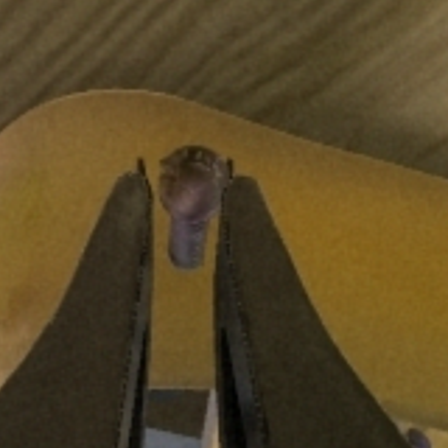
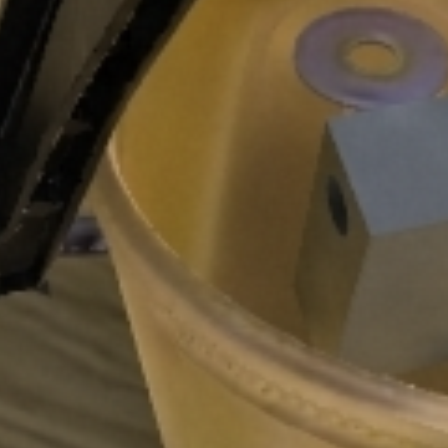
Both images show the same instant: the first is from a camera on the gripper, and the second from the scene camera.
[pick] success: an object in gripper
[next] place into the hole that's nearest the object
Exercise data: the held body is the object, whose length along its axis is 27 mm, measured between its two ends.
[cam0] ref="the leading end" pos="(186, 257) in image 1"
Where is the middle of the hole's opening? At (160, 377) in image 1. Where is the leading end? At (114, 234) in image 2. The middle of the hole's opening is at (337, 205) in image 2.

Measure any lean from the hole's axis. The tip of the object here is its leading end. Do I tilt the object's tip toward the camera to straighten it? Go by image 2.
Yes.

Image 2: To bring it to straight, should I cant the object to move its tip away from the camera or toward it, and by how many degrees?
Tip toward the camera, 9°

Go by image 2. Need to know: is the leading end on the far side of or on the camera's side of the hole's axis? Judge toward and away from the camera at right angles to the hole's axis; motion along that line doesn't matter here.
Far side

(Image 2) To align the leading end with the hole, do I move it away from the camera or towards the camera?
Towards

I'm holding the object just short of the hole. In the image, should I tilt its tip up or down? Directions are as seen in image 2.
Up

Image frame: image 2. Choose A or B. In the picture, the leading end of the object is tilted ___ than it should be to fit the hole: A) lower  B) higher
A

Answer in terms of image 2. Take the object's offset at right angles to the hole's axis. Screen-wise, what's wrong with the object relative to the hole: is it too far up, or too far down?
It's too far up on the screen.
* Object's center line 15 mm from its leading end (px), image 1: (187, 211)
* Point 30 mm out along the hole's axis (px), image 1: (159, 266)
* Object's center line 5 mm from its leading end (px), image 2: (78, 236)
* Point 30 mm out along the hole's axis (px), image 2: (119, 248)
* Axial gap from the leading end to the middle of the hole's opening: 30 mm
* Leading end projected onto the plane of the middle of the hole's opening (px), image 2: (326, 192)
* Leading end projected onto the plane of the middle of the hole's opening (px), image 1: (184, 368)

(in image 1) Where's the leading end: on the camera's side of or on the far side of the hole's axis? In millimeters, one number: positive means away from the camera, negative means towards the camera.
+2

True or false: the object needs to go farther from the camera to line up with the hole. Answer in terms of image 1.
False
